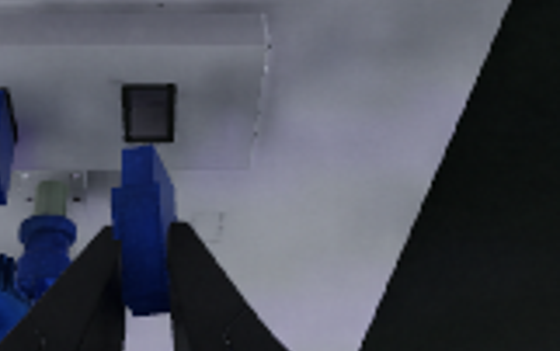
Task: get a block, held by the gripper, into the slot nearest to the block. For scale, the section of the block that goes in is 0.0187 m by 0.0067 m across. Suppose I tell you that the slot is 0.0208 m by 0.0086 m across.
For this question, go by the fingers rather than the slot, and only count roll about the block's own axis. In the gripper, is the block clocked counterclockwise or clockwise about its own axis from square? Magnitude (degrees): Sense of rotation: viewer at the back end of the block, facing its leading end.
Counterclockwise, 11.2°

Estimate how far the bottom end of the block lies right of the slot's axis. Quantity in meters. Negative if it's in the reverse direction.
0.0001

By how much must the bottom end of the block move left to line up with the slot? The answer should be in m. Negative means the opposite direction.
0.0001

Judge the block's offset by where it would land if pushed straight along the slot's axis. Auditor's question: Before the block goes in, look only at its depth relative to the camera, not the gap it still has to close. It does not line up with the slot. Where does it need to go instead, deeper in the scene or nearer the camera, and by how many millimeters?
Deeper in the scene, 2.9 mm

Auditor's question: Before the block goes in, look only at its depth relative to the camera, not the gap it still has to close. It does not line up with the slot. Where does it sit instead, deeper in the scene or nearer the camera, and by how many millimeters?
Nearer the camera, 2.9 mm

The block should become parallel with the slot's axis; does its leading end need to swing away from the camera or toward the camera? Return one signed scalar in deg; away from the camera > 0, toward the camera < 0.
-0.8

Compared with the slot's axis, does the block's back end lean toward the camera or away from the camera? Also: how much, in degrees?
Toward, 0.8°

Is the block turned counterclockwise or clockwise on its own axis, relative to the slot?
Counterclockwise

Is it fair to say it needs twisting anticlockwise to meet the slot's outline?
No

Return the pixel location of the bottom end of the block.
(149, 169)

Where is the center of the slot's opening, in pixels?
(149, 115)

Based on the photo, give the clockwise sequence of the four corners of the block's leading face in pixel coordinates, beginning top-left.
(121, 148), (153, 144), (175, 189), (145, 193)

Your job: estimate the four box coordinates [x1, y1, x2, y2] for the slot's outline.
[128, 88, 168, 140]

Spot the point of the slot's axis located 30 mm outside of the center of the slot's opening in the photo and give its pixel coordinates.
(148, 253)

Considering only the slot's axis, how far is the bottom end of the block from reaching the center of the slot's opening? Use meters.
0.0143 m

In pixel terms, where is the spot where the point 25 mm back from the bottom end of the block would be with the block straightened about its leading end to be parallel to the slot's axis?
(149, 298)

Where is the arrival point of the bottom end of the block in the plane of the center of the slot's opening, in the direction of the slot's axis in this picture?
(149, 108)
